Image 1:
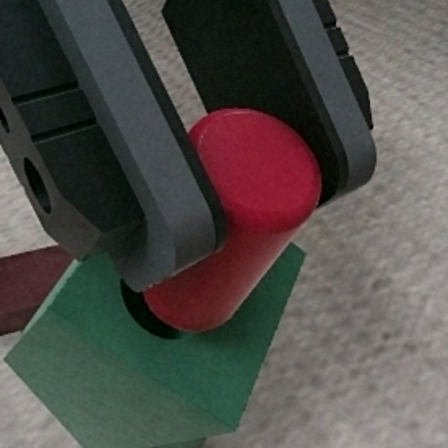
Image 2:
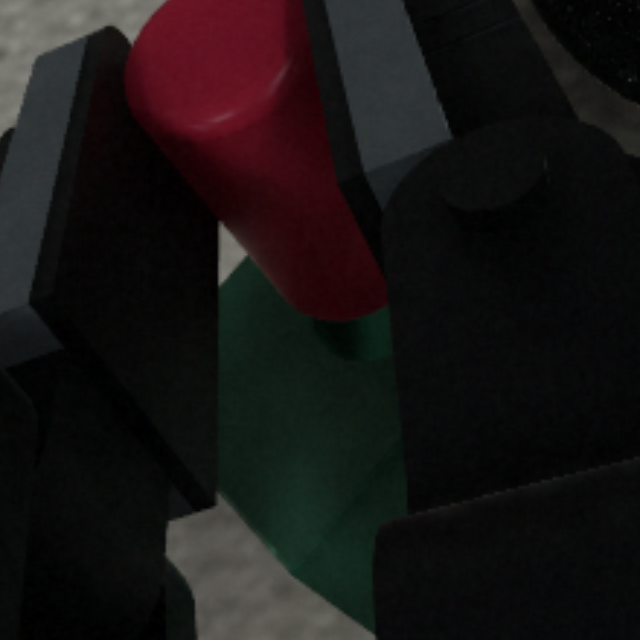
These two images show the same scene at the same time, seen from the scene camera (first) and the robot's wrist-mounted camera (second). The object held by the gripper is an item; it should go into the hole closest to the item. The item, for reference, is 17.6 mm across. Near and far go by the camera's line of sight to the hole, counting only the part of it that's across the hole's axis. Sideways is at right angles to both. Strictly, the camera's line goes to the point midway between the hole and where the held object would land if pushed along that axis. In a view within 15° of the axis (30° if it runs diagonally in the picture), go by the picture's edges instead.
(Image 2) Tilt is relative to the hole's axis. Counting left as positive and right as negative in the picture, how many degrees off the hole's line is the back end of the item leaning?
-5°
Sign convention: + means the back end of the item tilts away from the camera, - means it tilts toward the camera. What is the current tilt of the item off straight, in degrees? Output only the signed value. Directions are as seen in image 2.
-14
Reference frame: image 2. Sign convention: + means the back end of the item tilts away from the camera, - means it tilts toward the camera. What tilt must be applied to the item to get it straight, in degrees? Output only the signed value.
+14
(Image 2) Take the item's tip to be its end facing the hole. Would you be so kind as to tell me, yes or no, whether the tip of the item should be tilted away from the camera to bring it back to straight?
No
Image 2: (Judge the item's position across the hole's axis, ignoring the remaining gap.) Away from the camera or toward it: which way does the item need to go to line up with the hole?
toward
